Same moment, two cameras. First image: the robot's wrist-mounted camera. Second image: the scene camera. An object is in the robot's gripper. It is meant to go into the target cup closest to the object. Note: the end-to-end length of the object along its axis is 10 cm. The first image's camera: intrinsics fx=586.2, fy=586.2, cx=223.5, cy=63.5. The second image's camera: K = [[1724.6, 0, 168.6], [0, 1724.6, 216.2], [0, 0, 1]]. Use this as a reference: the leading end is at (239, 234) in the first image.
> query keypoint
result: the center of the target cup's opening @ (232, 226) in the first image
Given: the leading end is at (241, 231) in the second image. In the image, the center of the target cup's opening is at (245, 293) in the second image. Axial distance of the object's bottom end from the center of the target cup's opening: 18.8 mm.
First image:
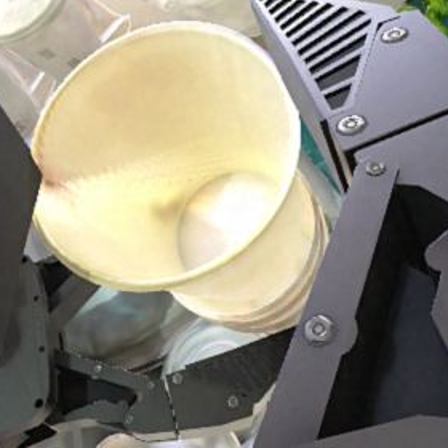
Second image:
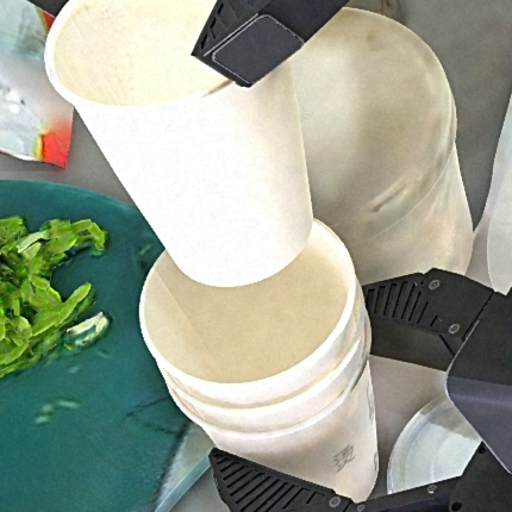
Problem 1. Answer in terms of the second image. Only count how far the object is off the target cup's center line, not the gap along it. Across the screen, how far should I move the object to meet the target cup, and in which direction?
7.5 mm to the left
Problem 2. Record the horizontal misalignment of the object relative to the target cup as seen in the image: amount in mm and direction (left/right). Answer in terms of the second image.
7.5 mm right
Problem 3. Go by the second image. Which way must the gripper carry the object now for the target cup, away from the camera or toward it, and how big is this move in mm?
Toward the camera, 12.1 mm.
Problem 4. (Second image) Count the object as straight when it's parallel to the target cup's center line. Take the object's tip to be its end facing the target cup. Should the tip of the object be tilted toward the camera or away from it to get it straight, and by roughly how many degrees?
Away from the camera, 6°
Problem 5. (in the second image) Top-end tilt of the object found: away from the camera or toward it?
The top end is tilted 6° away from the camera.
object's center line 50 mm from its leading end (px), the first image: (205, 196)
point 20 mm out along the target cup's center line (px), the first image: (217, 211)
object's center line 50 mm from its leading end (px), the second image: (204, 132)
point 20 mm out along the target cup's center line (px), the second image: (231, 261)
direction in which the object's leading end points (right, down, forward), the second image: [0.28, 0.67, 0.69]
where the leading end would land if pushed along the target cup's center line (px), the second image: (254, 260)
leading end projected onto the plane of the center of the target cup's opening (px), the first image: (253, 248)
